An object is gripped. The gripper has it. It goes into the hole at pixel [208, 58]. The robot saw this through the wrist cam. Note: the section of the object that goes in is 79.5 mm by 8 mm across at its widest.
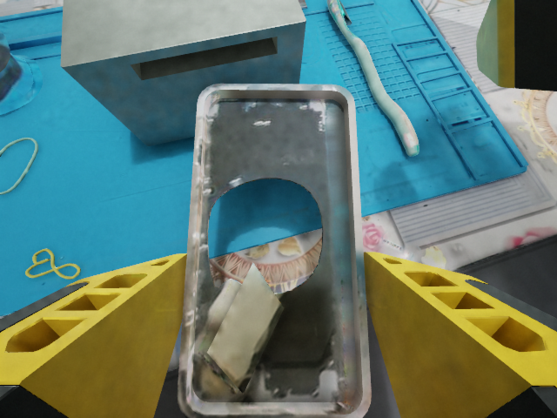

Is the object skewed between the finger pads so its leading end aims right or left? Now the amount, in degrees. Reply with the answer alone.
1° right
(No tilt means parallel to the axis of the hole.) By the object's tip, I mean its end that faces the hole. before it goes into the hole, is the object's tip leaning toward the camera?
yes
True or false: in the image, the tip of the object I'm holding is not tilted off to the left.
True
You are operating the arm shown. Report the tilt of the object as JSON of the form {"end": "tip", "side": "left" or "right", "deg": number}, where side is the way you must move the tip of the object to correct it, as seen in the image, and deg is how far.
{"end": "tip", "side": "left", "deg": 15}
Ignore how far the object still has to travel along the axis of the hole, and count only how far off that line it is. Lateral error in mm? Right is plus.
31.8 mm
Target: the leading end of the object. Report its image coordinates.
(276,89)
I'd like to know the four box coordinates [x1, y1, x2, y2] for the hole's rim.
[129, 36, 277, 80]
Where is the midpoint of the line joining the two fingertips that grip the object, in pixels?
(275,261)
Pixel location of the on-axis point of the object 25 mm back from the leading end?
(276,133)
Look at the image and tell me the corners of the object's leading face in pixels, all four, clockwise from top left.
(209,83), (342,84), (338,95), (214,94)
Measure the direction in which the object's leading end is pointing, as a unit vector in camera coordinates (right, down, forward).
[0.00, -0.99, 0.15]
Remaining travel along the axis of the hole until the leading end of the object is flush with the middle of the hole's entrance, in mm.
32.3 mm
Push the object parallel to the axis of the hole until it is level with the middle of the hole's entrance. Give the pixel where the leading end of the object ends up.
(262,45)
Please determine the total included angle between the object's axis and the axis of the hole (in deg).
16
